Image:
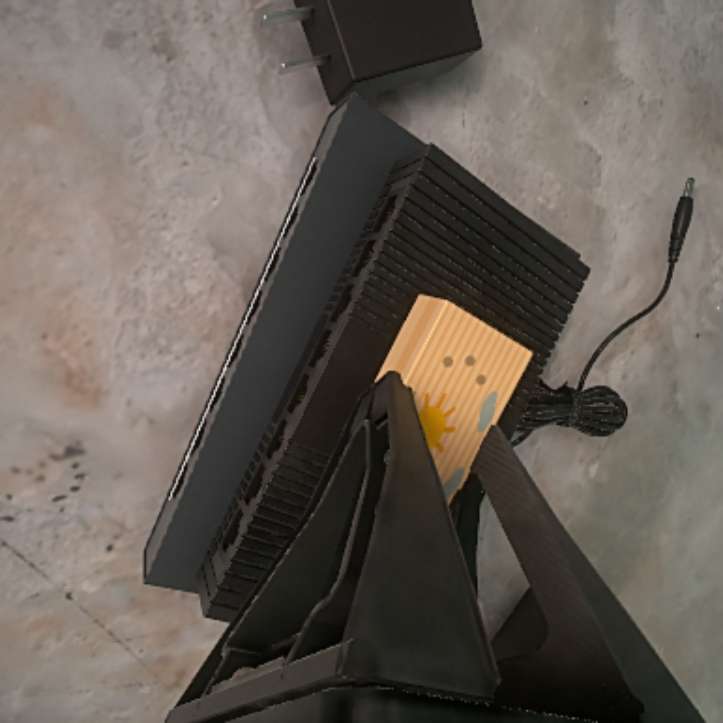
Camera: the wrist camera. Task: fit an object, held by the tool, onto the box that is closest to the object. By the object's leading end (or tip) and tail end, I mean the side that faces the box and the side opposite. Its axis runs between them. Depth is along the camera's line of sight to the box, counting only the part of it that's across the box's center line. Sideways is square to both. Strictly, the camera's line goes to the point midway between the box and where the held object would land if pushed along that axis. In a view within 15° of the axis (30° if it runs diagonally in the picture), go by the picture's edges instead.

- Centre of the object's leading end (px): [411, 416]
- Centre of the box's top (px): [419, 424]
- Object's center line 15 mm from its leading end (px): [434, 432]
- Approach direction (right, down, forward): [-0.44, -0.19, 0.88]
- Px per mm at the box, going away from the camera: 3.0
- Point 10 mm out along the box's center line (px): [434, 432]
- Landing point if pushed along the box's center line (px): [394, 408]

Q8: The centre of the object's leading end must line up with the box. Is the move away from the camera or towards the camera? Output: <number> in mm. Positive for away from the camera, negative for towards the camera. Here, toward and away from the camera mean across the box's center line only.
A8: 9.5

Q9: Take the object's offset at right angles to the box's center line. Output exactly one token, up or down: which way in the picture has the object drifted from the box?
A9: up

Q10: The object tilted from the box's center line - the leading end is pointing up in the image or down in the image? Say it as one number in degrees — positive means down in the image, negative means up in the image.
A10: -5.4

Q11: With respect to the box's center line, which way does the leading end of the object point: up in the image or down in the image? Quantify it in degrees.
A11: Up, 5.4 deg
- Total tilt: 5.4 deg
